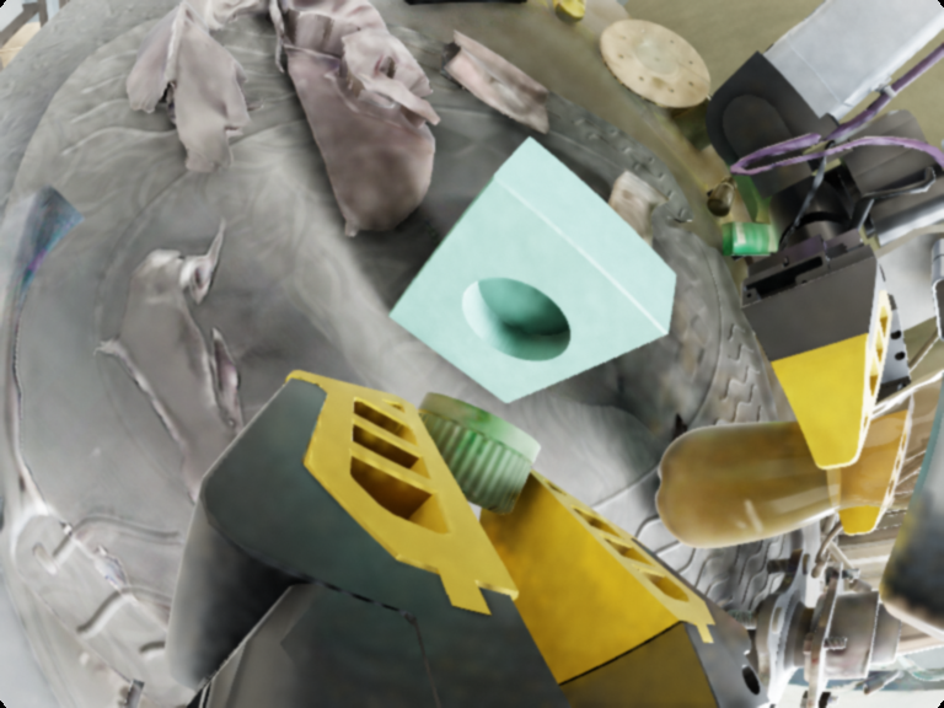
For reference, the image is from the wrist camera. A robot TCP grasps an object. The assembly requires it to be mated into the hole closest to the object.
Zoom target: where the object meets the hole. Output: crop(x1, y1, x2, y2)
crop(330, 170, 670, 510)
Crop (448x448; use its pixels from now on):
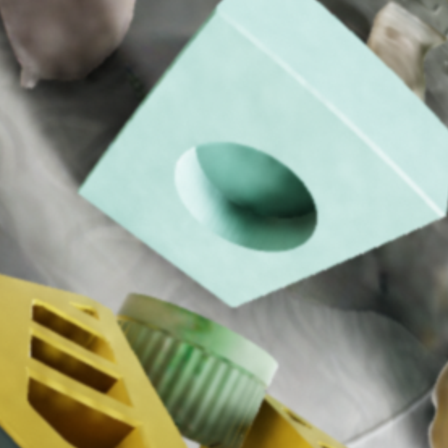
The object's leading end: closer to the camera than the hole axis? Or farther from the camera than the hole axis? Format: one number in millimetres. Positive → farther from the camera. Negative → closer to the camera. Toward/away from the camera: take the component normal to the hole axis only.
1.3
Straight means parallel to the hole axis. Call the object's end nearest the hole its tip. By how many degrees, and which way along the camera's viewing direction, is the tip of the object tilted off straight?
14° toward the camera
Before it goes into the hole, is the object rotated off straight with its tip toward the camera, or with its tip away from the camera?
It's rotated with its tip toward the camera.
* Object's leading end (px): (200, 333)
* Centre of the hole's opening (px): (243, 201)
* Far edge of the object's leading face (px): (193, 343)
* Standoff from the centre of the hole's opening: 28.6 mm
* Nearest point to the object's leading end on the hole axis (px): (181, 320)
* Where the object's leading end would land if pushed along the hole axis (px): (259, 213)
